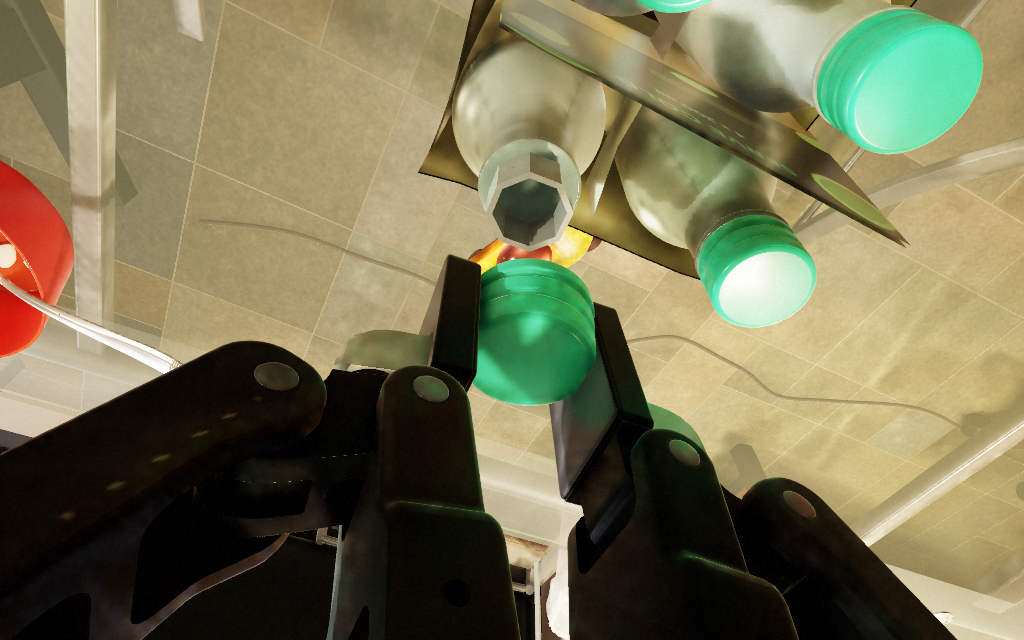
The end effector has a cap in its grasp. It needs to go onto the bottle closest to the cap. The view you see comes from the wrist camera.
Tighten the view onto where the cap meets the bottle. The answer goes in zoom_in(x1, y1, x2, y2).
zoom_in(410, 110, 690, 390)
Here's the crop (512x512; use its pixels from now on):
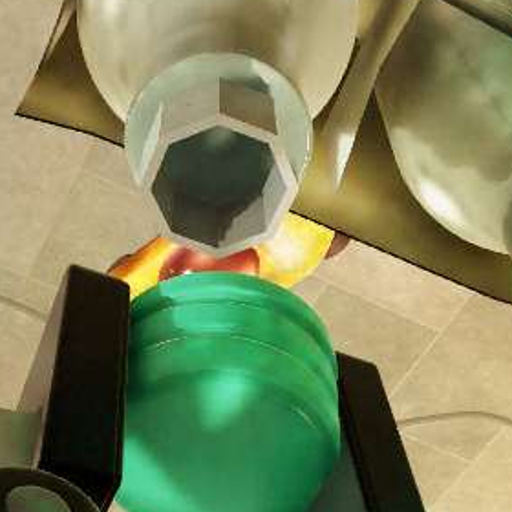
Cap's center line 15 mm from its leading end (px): [213, 461]
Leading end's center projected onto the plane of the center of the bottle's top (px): [217, 237]
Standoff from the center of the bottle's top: 27.8 mm
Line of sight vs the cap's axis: 41°
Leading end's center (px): [219, 363]

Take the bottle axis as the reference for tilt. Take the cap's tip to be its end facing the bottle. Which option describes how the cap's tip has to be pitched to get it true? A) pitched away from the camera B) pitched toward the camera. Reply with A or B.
A

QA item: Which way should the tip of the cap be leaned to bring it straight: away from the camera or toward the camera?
The tip should be leaned 5° away from the camera.
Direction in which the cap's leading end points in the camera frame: [0.06, -0.67, 0.74]

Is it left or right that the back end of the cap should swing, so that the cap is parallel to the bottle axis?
Right
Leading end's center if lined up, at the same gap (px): [219, 309]

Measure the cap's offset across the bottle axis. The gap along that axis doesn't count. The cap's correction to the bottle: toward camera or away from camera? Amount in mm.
Toward camera, 7.0 mm.

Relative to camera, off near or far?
Far
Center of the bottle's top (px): [217, 188]
